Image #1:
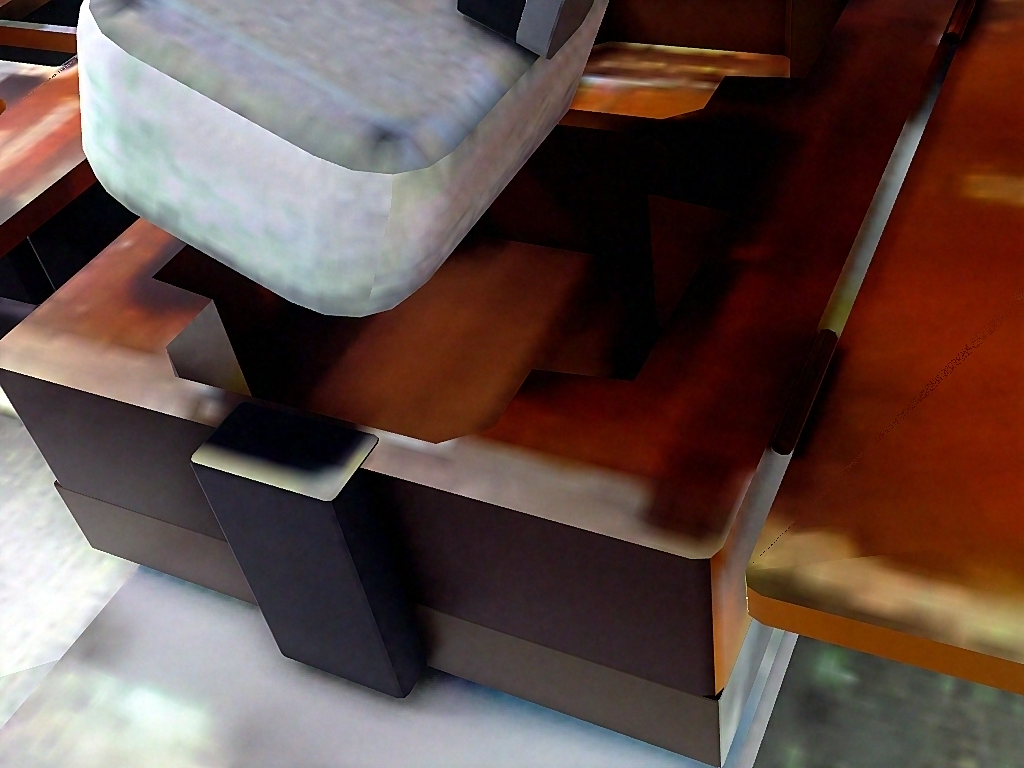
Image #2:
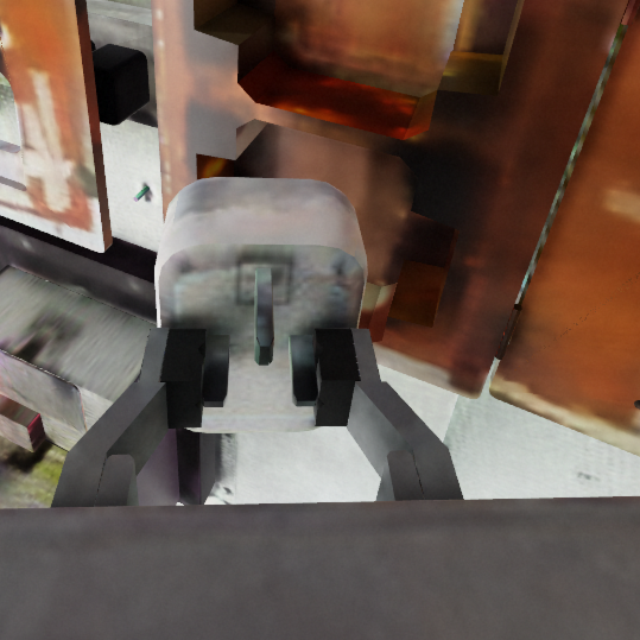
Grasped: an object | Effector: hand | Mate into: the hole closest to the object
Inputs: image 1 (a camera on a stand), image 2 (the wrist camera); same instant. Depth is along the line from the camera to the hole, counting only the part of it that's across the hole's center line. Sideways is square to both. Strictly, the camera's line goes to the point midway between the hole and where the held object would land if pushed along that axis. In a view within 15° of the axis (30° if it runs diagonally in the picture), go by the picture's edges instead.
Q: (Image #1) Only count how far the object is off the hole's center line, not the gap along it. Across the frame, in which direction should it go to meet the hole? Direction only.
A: right
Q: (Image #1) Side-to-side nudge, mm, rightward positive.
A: 9.2 mm
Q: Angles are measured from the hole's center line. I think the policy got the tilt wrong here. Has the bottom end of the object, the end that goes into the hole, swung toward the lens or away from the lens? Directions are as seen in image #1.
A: away
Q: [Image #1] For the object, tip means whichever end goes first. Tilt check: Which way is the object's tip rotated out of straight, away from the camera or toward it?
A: The tip is rotated 14.7° away from the camera.
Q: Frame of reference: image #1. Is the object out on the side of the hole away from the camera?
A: Yes
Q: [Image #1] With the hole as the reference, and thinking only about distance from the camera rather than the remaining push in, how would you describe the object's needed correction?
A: Closer to the camera
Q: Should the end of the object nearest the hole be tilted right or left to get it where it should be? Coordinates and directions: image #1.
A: right
